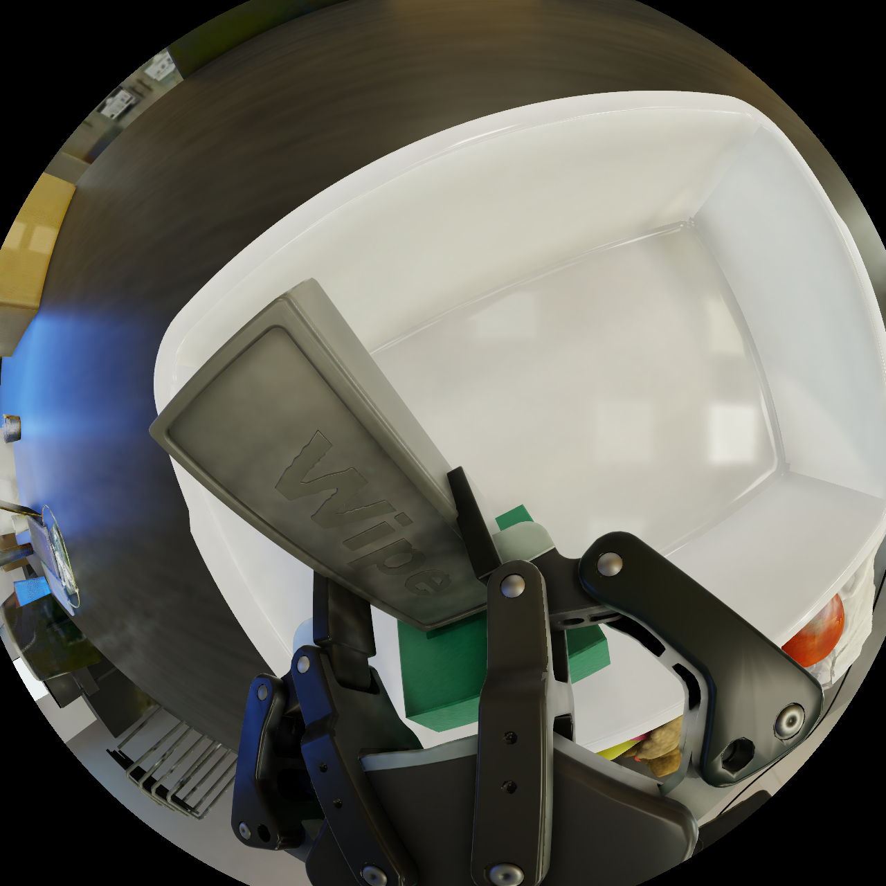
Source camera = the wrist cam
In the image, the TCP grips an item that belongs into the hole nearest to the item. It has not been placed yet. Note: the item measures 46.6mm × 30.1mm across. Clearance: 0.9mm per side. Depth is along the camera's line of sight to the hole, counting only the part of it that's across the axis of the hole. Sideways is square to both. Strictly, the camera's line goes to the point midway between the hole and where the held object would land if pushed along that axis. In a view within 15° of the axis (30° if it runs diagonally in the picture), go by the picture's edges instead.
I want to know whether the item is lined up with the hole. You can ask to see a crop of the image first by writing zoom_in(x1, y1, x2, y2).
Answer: zoom_in(30, 210, 560, 740)
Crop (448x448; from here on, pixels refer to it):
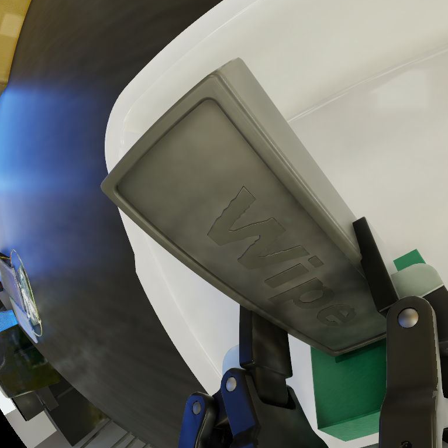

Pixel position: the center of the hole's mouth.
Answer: (372, 323)

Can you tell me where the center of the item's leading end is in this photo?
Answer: (367, 317)

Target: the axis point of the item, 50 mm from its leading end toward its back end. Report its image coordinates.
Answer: (312, 269)

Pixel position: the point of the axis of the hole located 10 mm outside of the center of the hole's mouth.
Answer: (365, 313)

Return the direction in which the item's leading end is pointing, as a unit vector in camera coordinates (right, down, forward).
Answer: [0.47, 0.67, 0.58]

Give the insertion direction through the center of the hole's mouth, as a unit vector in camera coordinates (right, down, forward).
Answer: [0.42, 0.81, 0.41]

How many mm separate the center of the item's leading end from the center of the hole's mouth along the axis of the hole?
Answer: 6.6 mm

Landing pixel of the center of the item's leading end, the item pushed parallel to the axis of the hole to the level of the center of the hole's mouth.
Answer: (372, 324)

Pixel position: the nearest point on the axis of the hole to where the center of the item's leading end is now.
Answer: (367, 316)

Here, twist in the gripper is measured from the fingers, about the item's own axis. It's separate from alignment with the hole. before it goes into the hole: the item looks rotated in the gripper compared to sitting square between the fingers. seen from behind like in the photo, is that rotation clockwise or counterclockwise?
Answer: clockwise

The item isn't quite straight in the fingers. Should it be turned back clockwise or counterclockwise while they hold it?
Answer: It should be turned back counterclockwise, 2 degrees.

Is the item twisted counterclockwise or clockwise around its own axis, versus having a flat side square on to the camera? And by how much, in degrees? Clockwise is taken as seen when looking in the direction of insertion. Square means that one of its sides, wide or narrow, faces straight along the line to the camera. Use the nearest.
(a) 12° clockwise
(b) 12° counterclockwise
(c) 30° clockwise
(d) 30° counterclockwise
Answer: c

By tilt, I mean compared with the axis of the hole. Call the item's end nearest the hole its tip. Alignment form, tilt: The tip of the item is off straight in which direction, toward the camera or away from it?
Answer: The tip is off straight by 10° away from the camera.

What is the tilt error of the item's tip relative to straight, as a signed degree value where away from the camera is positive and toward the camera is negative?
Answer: +10°

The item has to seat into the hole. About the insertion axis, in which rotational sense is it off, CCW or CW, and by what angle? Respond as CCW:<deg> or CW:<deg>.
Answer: CW:4

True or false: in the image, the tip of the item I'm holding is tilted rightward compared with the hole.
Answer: True

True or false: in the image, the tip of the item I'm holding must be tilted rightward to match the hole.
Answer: False
